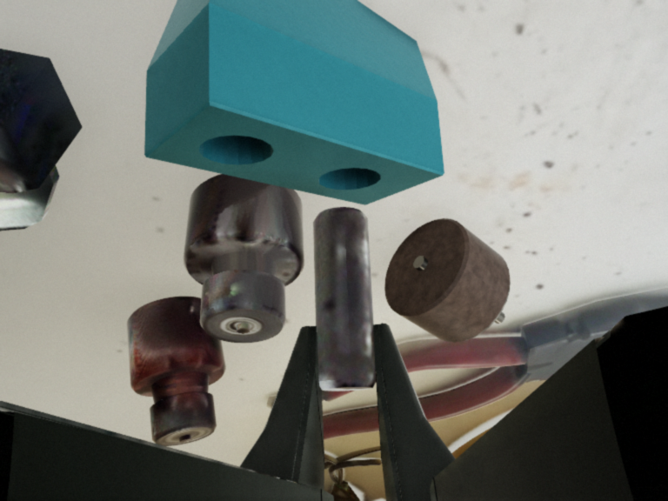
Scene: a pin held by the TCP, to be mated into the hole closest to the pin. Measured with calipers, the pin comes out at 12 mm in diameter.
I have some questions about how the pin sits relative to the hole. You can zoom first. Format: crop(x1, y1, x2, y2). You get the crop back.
crop(210, 90, 500, 380)
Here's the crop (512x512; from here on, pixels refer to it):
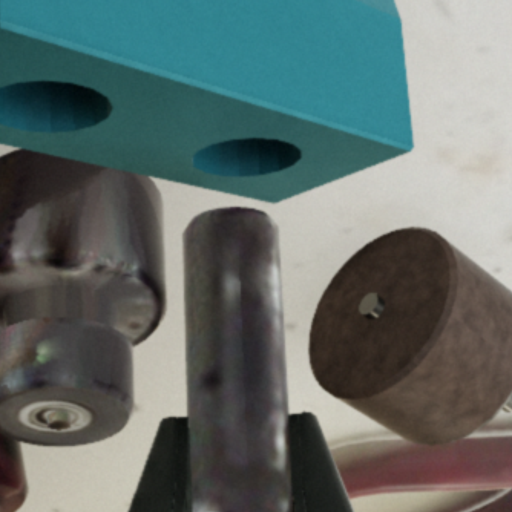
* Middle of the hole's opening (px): [246, 158]
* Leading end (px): [230, 222]
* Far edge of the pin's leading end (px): [232, 238]
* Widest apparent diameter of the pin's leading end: 95 px
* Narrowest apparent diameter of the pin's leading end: 35 px
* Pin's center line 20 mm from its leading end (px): [237, 377]
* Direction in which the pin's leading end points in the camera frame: [-0.04, -0.95, 0.31]
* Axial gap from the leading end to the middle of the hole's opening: 8 mm
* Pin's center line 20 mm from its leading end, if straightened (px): [239, 379]
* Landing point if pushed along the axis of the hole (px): [227, 160]
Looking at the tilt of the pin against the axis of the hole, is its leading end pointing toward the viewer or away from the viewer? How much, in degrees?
Away, 5 degrees
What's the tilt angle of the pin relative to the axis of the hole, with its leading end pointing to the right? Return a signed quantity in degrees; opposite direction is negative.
+1
